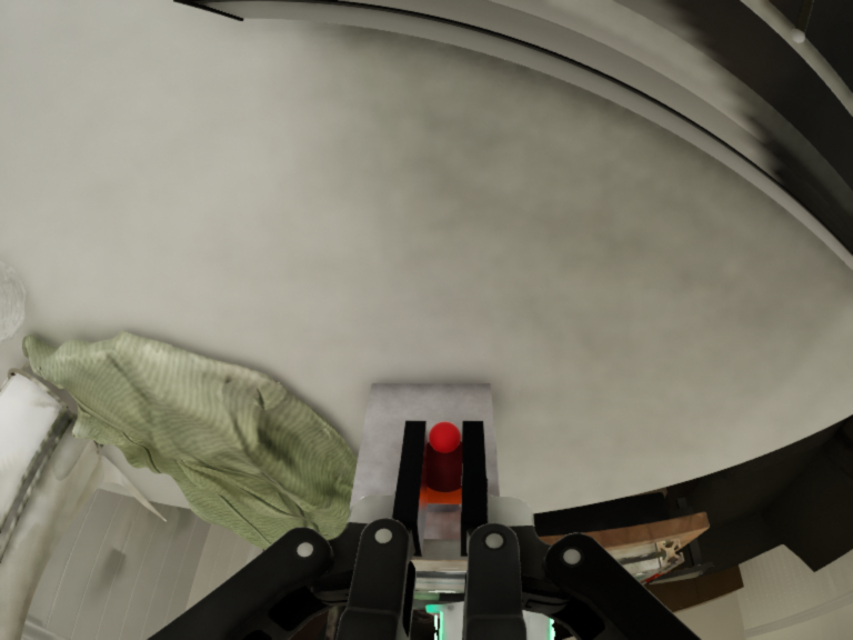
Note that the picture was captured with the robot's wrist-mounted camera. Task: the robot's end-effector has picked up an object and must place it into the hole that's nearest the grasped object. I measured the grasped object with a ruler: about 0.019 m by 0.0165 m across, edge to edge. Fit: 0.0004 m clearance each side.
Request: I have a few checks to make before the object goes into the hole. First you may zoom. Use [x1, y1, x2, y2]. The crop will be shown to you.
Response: [350, 400, 540, 590]
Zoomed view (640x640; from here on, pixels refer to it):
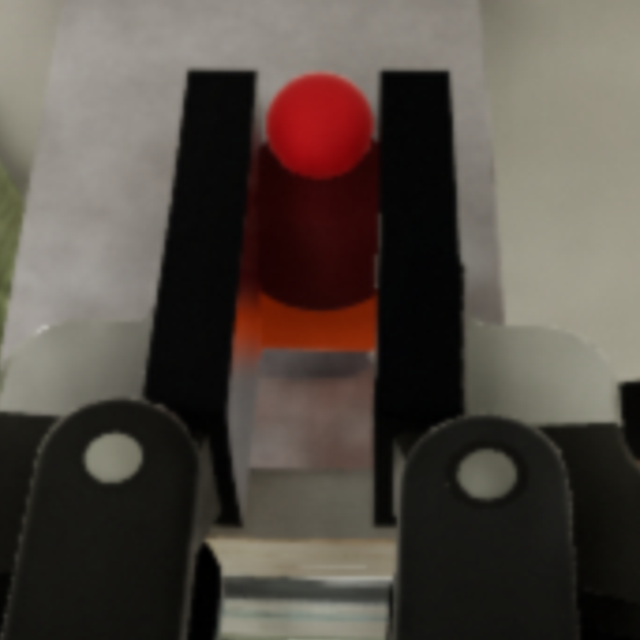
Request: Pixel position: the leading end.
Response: [322, 300]
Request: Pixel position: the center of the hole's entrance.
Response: [290, 314]
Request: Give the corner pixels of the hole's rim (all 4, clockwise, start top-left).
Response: [213, 251], [372, 253], [372, 379], [204, 376]
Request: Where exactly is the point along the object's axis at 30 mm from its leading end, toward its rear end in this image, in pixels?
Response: [319, 91]
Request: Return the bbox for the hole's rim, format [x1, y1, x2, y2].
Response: [204, 251, 372, 379]
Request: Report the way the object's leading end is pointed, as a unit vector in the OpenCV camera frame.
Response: [0.04, 0.90, 0.43]
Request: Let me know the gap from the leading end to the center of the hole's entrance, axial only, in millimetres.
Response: 21.1 mm
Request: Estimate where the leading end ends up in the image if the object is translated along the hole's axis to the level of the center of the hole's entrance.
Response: [323, 375]
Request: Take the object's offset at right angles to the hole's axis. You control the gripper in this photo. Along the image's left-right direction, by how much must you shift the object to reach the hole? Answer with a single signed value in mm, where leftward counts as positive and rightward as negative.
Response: +3.6 mm
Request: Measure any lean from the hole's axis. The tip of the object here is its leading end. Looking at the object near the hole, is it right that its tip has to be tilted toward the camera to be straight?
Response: No
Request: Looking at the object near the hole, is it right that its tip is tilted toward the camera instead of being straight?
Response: Yes
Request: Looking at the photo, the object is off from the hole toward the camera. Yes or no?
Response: Yes
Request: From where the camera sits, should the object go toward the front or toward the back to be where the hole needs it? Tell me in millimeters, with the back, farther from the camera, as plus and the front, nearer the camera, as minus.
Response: +8.3 mm
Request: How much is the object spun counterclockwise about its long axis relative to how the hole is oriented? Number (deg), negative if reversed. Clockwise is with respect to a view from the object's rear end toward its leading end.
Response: -1
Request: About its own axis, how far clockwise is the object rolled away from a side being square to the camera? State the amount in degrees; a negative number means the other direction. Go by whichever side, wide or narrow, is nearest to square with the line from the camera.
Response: 3
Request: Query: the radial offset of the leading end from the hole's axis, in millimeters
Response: 9.1 mm
